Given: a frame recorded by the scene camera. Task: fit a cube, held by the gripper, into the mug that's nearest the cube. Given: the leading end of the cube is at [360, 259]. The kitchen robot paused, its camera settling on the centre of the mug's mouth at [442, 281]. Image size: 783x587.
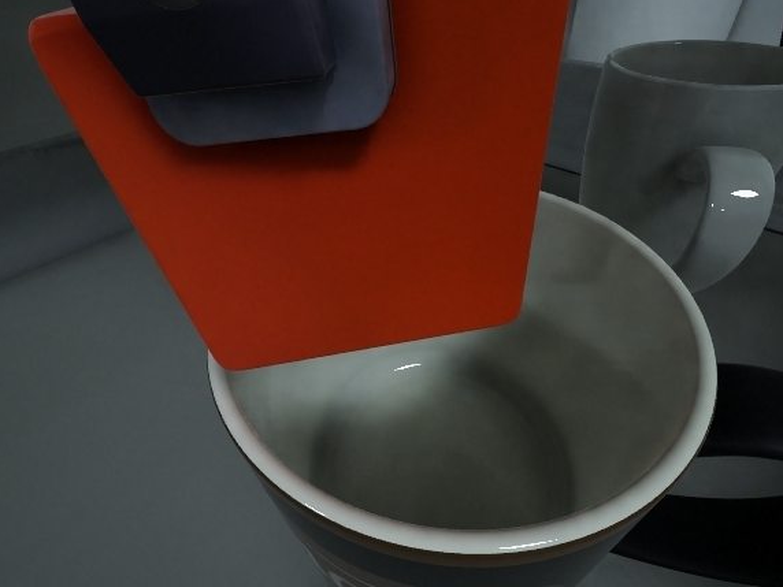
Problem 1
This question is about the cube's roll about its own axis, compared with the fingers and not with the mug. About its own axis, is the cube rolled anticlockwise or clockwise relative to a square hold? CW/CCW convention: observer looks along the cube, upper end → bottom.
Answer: Anticlockwise

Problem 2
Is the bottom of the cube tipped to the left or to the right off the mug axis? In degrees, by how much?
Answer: Right, 2°

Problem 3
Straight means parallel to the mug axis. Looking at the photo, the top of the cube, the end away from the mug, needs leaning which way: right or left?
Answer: right

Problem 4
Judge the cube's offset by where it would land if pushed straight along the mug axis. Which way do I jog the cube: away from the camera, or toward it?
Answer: toward

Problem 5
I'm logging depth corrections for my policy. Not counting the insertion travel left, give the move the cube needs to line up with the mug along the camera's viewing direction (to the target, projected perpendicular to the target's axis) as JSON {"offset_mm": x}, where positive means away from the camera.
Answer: {"offset_mm": -6}

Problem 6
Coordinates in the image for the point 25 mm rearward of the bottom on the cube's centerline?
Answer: [339, 146]

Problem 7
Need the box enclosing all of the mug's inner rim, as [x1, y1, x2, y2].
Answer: [221, 180, 695, 527]

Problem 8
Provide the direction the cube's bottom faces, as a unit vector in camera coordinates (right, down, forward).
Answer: [0.10, 0.77, 0.63]

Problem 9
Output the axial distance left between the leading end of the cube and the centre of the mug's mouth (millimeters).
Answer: 2 mm

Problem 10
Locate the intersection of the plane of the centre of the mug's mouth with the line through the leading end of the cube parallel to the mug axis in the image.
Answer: [361, 265]

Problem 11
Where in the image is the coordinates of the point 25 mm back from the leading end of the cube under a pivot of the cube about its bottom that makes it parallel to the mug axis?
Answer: [345, 145]

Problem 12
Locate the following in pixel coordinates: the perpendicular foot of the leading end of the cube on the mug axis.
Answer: [442, 275]
